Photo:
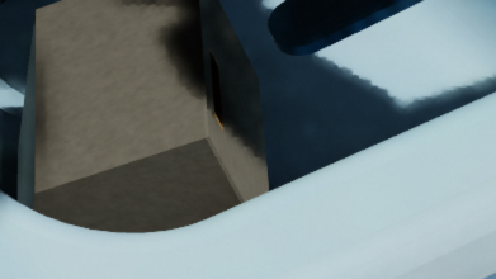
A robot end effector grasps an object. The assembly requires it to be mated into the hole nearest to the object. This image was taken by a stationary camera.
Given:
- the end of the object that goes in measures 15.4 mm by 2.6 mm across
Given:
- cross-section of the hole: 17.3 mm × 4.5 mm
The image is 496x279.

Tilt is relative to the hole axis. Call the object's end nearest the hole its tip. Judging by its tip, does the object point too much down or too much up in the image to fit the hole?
down
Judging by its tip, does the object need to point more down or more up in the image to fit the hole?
up
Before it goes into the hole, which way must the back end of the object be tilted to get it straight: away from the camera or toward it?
The back end must be tilted 13° toward the camera.
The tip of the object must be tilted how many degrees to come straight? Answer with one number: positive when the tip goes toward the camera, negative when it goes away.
-13°
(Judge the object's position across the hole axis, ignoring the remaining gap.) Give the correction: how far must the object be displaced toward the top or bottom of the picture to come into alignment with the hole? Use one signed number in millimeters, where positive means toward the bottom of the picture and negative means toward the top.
+5.4 mm
